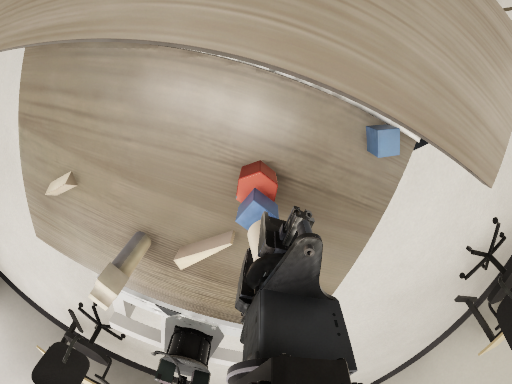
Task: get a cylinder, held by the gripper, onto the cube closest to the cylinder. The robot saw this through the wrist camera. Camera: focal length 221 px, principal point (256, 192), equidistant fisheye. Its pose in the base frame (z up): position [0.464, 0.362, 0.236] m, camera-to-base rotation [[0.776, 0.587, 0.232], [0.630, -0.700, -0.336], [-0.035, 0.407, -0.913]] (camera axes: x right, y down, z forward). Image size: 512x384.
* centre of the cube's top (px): (257, 221)
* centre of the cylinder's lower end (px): (265, 233)
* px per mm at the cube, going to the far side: 1.0
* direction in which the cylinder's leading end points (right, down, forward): [-0.19, -0.48, 0.86]
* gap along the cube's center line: 24.4 mm
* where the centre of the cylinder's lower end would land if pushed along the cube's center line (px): (265, 217)
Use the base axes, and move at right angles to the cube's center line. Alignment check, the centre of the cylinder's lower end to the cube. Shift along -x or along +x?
-x
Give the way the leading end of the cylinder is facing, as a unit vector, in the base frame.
[-0.23, -0.07, -0.97]
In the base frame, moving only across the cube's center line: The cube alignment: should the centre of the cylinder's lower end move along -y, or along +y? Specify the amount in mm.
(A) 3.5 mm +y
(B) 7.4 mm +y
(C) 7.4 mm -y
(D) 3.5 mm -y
C
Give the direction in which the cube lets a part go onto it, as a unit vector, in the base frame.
[0.00, 0.00, -1.00]
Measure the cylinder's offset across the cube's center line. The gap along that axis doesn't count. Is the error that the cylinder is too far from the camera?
No
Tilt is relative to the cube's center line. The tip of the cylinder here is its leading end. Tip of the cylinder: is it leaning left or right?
Left.
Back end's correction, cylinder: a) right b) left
b
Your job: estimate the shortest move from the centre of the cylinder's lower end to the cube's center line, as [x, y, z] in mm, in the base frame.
[-3.5, -7.4, 0.0]
